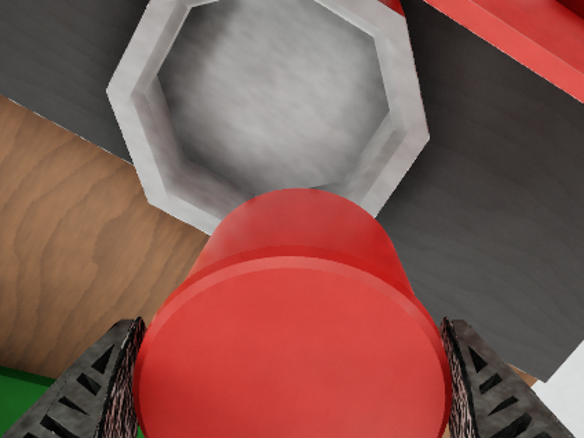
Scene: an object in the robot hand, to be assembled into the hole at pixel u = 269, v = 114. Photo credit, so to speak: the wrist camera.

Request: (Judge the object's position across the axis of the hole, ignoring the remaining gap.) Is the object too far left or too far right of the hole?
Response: right
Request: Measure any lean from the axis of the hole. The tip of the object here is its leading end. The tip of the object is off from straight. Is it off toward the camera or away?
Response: away
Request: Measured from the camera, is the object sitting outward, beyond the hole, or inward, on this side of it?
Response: Outward
